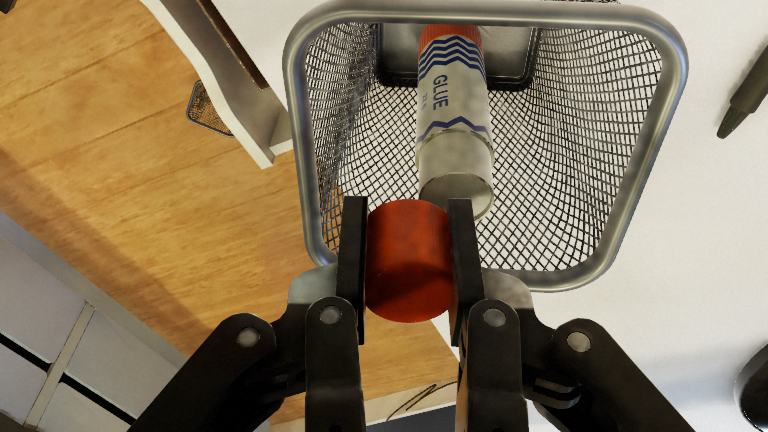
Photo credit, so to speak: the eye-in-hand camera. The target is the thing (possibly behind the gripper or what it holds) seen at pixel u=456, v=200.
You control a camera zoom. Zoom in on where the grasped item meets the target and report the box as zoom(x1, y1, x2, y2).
zoom(260, 60, 540, 340)
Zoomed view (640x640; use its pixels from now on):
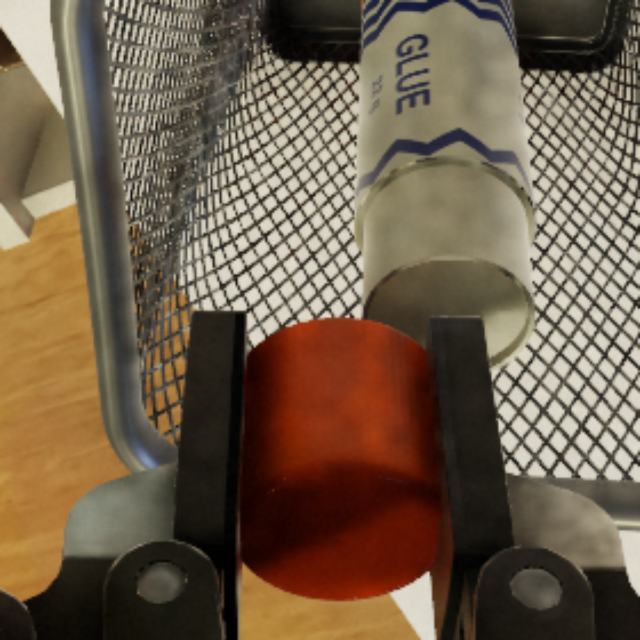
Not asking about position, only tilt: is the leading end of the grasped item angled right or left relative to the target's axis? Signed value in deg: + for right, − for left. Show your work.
Leading end at [336, 391]
20 mm back along its center line: [340, 510]
If it were straight, that would be at [331, 510]
The difference has a component of 9.4 px right
At about 8.27 px/mm, that's 9.4 / 8.27 = 1.1 mm
Its back end leans asin(1.1 / 20) = 3° that way, so its leading end points left
So: -3
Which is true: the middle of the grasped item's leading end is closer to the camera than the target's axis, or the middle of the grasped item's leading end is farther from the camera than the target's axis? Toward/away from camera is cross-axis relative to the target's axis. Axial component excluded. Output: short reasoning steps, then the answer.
Leading end at [336, 391], target at [448, 321]
Gap along the axis ≈ 11.8 mm
Pushed straight on, it lands at [339, 329]
Its miss has a component of 9.1 px farther from the camera
Scale that way ≈ 5.35 px/mm
Offset = 9.1 / 5.35 = 1.7 mm
So: Farther
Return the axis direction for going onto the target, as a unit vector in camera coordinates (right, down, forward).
[0.06, -0.70, 0.71]
